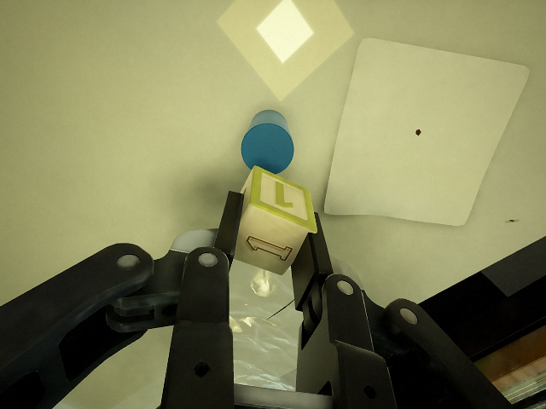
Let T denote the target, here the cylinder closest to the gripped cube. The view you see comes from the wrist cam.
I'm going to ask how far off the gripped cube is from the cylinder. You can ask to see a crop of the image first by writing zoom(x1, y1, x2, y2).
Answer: zoom(160, 80, 350, 270)
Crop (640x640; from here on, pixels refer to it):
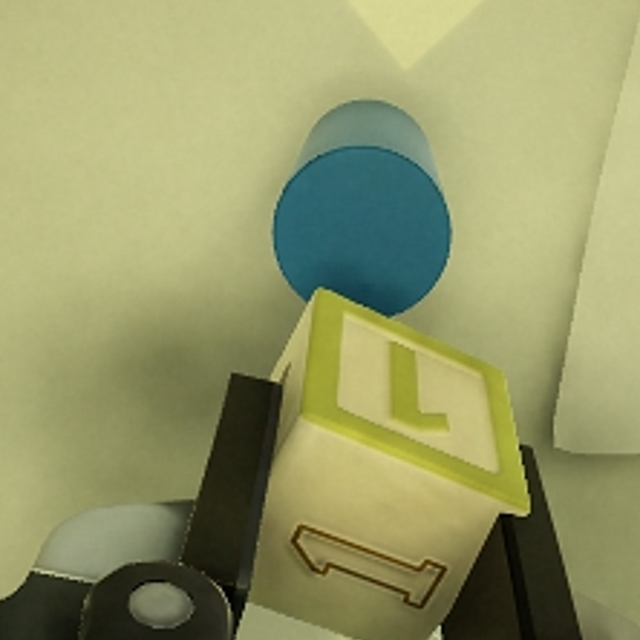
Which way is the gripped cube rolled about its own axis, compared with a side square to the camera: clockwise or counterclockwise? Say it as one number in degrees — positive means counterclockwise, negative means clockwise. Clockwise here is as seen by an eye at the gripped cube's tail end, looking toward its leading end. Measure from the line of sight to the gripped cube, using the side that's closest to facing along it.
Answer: -24
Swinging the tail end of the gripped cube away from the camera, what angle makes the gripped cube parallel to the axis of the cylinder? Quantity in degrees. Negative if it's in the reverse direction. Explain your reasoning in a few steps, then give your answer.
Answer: If it were straight, the gripped cube would be seen about 25° from end-on
It's seen about 36° from end-on
Its tail end leans 36 - 25 = 11° farther from the camera, so its leading end points closer to the camera
=> -11
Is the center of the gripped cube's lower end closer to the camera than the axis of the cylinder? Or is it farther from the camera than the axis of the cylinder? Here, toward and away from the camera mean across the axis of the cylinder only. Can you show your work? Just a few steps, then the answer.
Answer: Leading end at (366, 407), cylinder at (362, 238)
Gap along the axis ≈ 24.1 mm
Pushed straight on, it lands at (368, 346)
Its miss has a component of 107.6 px farther from the camera
Scale that way ≈ 5.81 px/mm
Offset = 107.6 / 5.81 = 18.5 mm
=> farther
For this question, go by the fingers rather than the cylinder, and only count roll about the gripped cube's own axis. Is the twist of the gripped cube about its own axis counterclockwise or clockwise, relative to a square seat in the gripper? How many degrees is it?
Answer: 10° clockwise
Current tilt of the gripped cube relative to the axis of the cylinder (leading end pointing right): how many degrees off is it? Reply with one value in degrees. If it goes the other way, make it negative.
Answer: 0
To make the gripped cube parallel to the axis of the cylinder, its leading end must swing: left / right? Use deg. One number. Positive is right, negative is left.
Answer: 0
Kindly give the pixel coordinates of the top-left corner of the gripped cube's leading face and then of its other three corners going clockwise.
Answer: (317, 282), (508, 365), (408, 510), (234, 445)
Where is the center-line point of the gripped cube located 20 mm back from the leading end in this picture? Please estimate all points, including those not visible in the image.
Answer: (362, 498)
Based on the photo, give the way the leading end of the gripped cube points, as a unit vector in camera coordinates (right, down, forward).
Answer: [0.01, -0.59, 0.80]
